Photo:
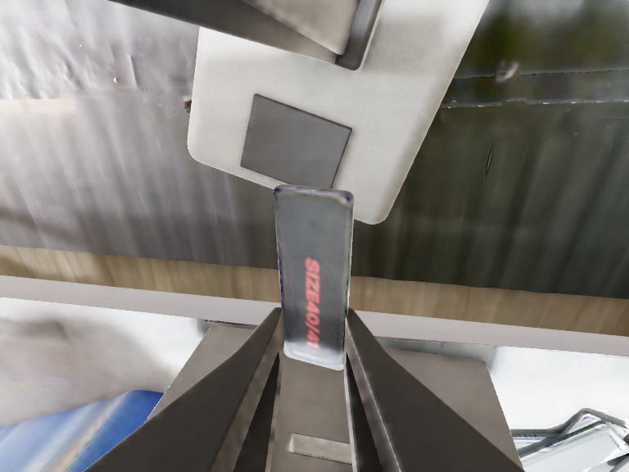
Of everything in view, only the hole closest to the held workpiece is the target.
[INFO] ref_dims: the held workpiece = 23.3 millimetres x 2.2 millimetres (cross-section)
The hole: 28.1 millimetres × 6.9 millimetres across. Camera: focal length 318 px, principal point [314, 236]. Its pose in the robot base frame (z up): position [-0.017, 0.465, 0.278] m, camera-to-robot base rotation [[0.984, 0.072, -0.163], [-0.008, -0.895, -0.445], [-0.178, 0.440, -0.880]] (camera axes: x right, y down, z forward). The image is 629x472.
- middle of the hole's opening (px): [325, 448]
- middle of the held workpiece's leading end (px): [313, 362]
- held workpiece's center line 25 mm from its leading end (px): [313, 310]
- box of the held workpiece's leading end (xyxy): [284, 352, 344, 372]
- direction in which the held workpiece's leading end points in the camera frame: [0.00, 0.88, 0.47]
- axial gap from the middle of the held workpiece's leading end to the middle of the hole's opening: 33 mm
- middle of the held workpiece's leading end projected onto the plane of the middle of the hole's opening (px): [314, 418]
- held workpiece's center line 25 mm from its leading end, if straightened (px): [312, 309]

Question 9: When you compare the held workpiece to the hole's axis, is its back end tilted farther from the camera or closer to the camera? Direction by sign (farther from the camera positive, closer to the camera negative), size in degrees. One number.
-1

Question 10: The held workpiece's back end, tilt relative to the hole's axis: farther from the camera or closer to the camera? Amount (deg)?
1 degree closer

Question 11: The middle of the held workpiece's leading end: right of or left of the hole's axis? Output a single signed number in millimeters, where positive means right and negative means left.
-4

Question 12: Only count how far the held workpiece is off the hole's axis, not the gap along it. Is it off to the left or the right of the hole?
left

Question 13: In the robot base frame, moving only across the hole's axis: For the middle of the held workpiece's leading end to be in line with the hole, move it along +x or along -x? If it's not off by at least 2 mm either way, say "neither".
+x

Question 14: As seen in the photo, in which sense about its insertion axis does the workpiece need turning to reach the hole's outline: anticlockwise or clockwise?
anticlockwise

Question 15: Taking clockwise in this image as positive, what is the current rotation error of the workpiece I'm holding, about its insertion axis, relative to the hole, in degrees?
+7°

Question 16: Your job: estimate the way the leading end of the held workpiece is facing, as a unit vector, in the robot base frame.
[-0.01, -1.00, -0.02]

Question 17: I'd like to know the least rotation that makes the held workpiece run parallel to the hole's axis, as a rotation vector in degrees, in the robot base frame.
[-1, 0, 1]

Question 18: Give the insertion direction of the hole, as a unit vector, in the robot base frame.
[0.00, -1.00, 0.00]

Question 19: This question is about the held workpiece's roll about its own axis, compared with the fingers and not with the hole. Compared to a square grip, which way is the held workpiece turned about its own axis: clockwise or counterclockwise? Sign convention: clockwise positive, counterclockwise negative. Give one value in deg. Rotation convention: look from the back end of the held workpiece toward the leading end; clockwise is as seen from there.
18

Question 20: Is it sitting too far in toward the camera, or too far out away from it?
Too far out away from it

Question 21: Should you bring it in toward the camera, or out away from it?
In toward the camera
